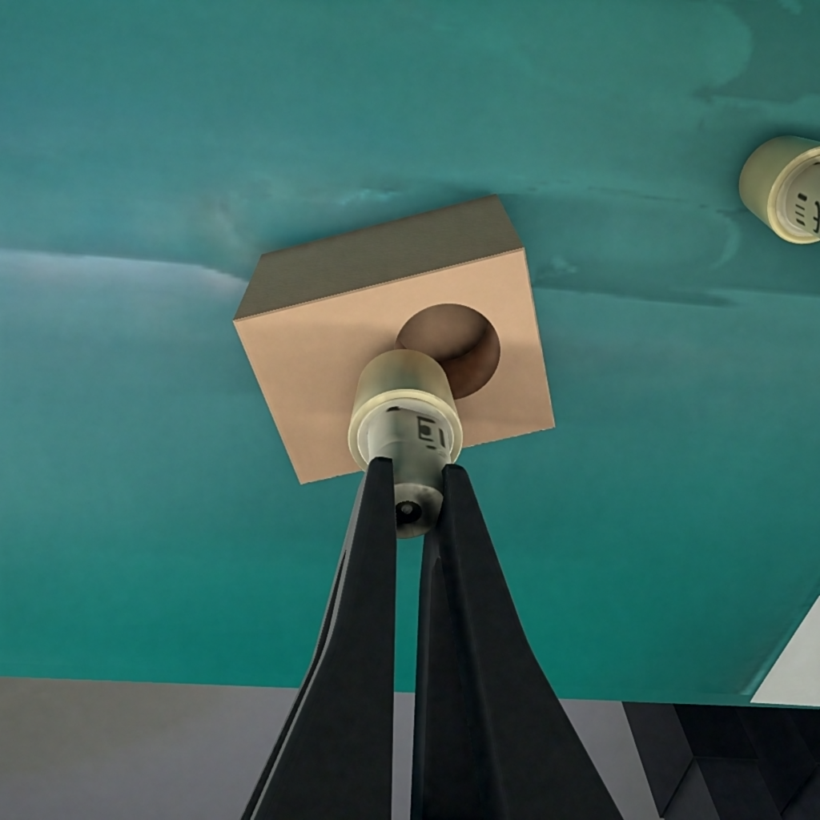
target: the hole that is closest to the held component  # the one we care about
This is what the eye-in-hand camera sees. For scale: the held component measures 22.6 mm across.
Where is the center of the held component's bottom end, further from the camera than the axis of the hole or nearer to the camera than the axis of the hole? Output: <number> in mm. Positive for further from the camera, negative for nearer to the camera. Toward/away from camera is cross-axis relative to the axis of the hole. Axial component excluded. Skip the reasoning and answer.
4.1
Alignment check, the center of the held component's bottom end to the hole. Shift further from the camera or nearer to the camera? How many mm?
Nearer, 4.1 mm
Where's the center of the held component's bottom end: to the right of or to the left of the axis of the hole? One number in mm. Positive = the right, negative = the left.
-10.4
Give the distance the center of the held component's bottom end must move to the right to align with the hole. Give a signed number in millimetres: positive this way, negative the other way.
10.4
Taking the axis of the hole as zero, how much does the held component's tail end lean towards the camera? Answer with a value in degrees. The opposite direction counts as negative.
-1
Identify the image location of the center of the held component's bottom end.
(403,389)
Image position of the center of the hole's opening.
(447,353)
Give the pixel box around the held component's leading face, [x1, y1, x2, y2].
[357, 348, 448, 428]
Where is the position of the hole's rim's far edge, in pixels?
(451,400)
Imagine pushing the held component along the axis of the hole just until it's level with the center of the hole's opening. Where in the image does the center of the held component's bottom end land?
(402,375)
